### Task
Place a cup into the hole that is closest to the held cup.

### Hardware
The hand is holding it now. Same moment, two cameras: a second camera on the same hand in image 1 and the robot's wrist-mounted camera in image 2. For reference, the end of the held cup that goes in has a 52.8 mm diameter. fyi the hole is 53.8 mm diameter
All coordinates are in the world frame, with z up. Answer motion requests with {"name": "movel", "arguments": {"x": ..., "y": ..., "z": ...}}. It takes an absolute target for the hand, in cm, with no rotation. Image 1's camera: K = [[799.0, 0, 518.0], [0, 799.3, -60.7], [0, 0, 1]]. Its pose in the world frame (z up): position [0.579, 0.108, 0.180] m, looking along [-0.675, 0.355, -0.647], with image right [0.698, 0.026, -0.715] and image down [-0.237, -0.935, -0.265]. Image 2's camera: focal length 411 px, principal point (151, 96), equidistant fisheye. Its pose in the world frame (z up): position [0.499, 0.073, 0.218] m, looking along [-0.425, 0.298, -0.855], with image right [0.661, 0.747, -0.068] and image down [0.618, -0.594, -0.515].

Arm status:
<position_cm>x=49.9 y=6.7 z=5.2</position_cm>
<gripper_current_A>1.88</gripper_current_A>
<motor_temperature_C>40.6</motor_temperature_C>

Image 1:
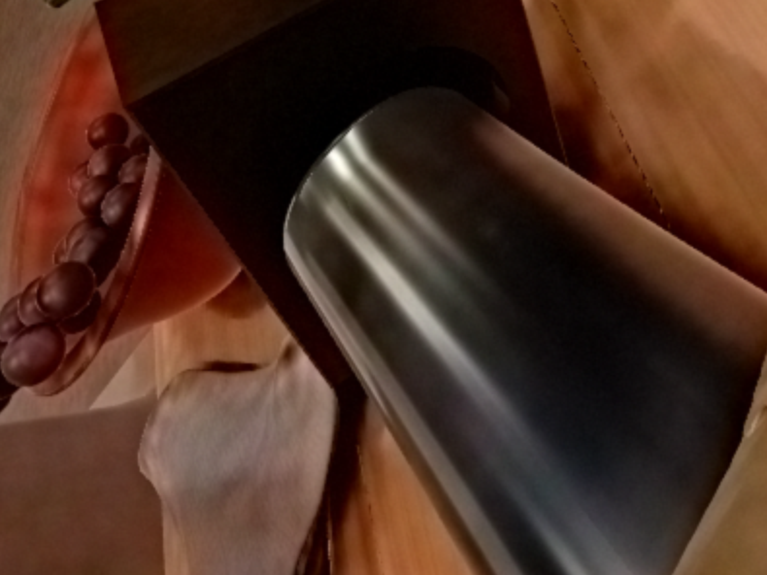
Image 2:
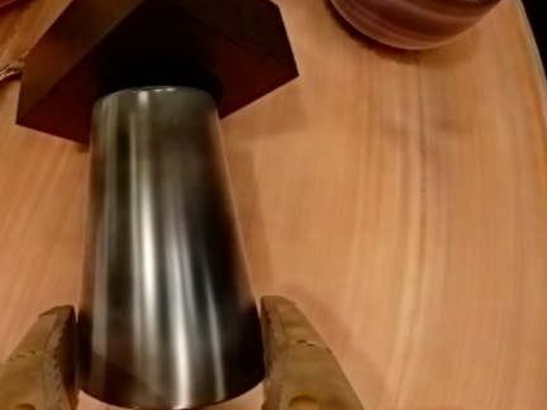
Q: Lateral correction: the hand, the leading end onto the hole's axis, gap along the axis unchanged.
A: {"name": "movel", "arguments": {"x": 50.1, "y": 6.9, "z": 4.2}}
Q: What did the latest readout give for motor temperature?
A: 40.6 C
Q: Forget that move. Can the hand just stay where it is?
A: {"name": "movel", "arguments": {"x": 49.9, "y": 6.7, "z": 5.2}}
